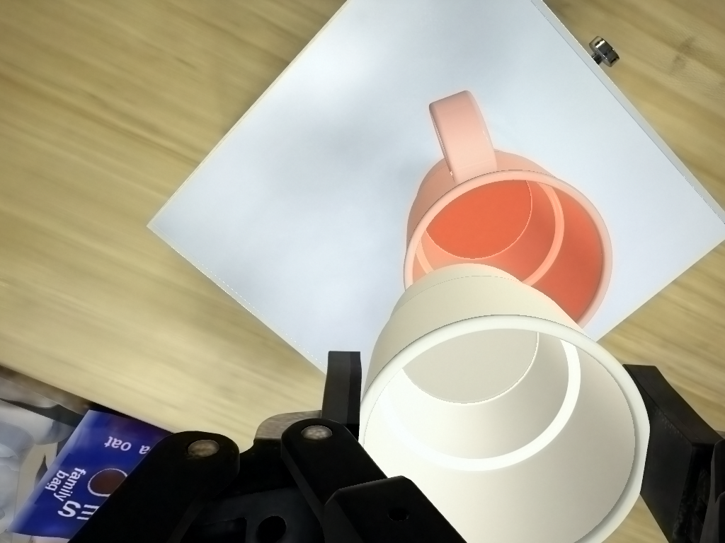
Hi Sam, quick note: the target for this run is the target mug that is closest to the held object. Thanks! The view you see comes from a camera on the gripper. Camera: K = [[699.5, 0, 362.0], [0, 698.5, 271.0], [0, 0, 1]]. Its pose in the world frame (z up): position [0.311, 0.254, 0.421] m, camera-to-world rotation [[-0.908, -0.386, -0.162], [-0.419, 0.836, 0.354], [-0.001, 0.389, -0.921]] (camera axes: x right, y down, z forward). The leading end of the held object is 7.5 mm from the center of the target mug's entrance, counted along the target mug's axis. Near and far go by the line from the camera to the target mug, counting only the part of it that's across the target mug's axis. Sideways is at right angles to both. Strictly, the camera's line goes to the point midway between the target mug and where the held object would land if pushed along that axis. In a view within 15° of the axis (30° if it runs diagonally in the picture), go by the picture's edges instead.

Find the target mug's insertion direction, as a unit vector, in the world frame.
[0.00, 0.00, -1.00]

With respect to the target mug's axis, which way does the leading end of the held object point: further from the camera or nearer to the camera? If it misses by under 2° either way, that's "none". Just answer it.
Further

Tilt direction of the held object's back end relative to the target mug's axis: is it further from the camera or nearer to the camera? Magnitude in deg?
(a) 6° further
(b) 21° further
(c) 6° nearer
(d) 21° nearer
c

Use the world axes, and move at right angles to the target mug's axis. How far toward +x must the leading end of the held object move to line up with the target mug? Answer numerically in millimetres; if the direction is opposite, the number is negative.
-4

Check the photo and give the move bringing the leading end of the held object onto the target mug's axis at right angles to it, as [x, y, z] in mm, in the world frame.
[-4.3, -21.3, 0.0]

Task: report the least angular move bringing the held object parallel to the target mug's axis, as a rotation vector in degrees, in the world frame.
[-5, -4, 0]

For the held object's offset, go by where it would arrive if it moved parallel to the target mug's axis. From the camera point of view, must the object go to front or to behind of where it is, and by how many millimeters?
To front, 11 mm

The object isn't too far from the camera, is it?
Yes, it is.
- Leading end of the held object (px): (465, 336)
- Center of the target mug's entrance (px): (507, 273)
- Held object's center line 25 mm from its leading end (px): (475, 372)
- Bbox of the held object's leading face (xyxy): [387, 262, 544, 407]
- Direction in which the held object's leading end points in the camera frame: [0.03, -0.29, 0.96]
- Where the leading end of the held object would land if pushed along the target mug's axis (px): (461, 325)
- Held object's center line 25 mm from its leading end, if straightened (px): (477, 381)
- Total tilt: 6°
